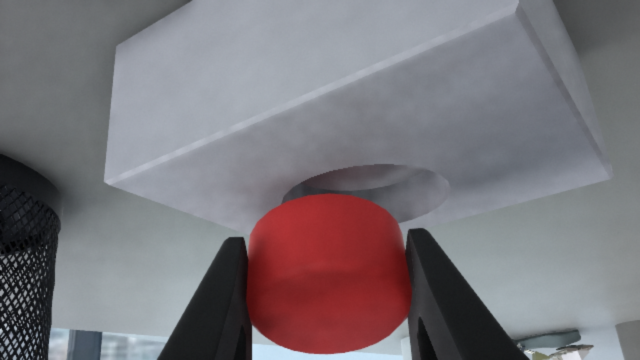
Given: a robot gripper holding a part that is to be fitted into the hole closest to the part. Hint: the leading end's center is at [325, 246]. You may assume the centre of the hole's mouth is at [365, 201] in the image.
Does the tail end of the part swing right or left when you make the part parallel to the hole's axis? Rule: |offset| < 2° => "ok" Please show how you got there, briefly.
Leading end at [325, 246]
10 mm back along its center line: [328, 289]
If it were straight, that would be at [329, 297]
The difference has a component of 0.4 px right
At about 5.32 px/mm, that's 0.4 / 5.32 = 0.1 mm
Its tail end leans asin(0.1 / 10) = 1° that way, so its leading end points left
So: ok

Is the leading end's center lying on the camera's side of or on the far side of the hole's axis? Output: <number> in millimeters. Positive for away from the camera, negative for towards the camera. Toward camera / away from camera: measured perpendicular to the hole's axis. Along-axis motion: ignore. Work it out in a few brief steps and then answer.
Leading end at [325, 246], hole at [365, 201]
Gap along the axis ≈ 8.2 mm
Pushed straight in, it lands at [322, 208]
Its miss has a component of 3.2 px away from the camera
Scale that way ≈ 1.83 px/mm
Offset = 3.2 / 1.83 = 1.7 mm
So: +1.7

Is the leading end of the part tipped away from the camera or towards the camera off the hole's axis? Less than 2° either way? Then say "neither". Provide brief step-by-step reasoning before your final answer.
If it were straight, the part would be seen about 72° from end-on
It's seen about 52° from end-on
Its tail end leans 72 - 52 = 20° towards the camera, so its leading end points away from the camera
So: away

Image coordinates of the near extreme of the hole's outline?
[365, 164]

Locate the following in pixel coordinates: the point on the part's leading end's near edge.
[318, 194]

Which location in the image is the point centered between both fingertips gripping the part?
[326, 253]

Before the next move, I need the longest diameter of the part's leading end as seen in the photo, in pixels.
155 px

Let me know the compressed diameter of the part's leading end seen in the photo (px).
97 px

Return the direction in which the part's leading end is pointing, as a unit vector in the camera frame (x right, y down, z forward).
[-0.04, -0.71, 0.71]

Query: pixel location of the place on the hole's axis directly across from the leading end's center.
[369, 240]
